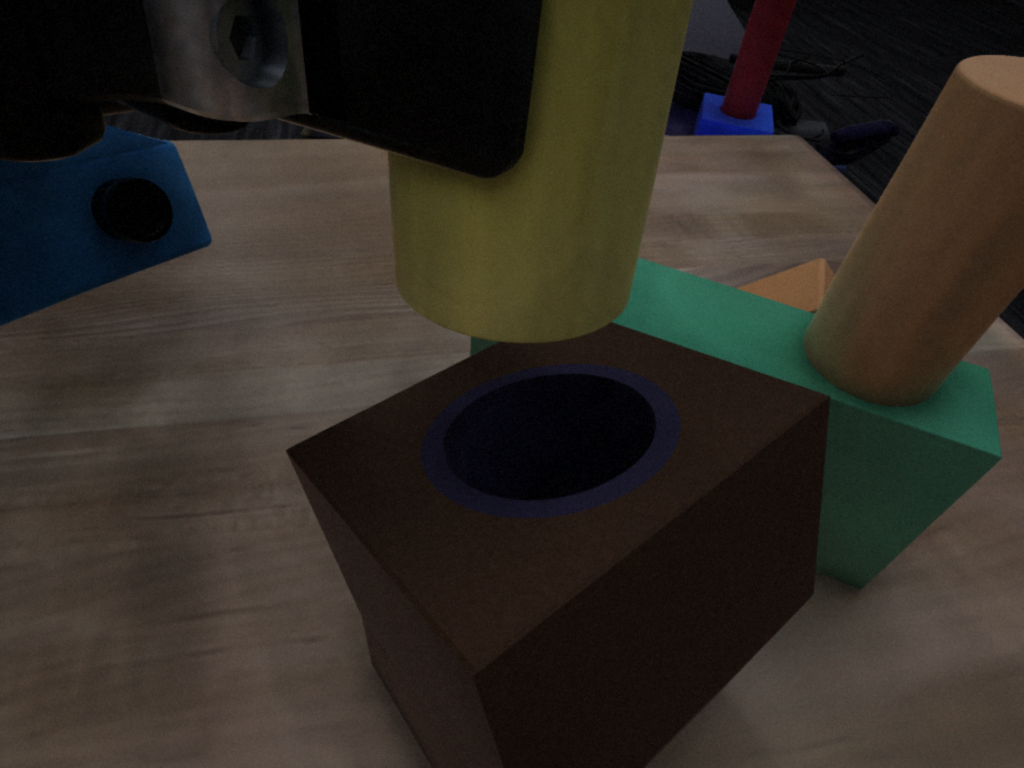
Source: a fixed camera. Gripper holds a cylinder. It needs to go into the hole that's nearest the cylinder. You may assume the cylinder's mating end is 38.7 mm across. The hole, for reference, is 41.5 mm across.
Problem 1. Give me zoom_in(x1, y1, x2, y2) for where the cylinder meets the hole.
zoom_in(270, 60, 840, 630)
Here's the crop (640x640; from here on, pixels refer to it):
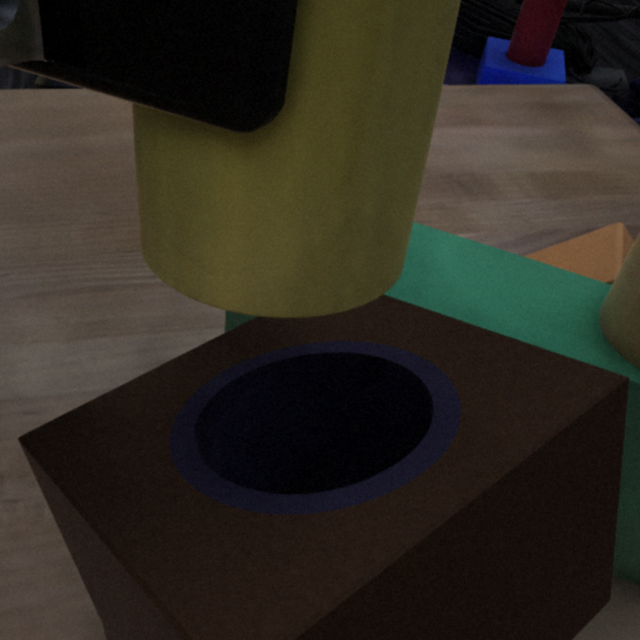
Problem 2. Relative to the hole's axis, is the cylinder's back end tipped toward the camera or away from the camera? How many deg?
Toward, 8°
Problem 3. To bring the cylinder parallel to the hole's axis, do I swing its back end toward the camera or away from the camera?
Away
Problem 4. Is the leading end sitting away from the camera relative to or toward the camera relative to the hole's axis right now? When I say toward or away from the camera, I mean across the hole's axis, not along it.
Toward
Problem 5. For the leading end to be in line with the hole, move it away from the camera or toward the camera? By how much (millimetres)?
Away, 4 mm
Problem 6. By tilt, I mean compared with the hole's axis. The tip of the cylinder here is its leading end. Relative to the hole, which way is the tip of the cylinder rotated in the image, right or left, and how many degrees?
Left, 13 degrees
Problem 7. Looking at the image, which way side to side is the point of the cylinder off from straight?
Left
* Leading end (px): (271, 246)
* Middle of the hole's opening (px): (310, 413)
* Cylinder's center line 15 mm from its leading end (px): (278, 145)
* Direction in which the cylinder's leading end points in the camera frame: [-0.06, 0.79, 0.61]
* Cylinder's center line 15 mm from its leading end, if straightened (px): (251, 143)
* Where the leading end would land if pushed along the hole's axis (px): (307, 426)
